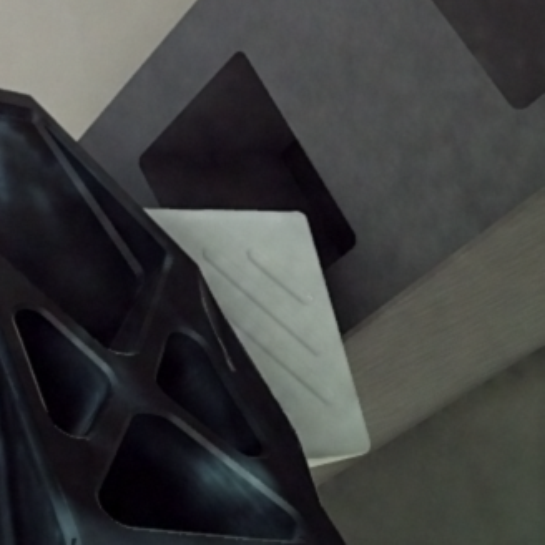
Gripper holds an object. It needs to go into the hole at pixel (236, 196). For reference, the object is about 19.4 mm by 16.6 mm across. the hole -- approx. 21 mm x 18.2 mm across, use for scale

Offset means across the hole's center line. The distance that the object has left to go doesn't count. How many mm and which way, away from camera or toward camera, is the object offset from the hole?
5 mm toward the camera.
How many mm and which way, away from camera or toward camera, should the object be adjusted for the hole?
5 mm away from the camera.
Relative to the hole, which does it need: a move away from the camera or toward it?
away
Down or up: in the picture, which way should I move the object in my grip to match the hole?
up
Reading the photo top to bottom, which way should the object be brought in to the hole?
Toward the top
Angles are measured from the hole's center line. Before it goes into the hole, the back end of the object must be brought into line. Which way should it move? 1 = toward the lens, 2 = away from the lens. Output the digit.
1
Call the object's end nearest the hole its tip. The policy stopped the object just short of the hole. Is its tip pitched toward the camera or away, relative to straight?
Its tip is pitched toward the camera.
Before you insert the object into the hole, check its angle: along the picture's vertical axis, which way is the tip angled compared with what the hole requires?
Down
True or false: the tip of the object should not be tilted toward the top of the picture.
False
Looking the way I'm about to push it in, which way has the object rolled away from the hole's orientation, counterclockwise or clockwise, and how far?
Clockwise, 13°.
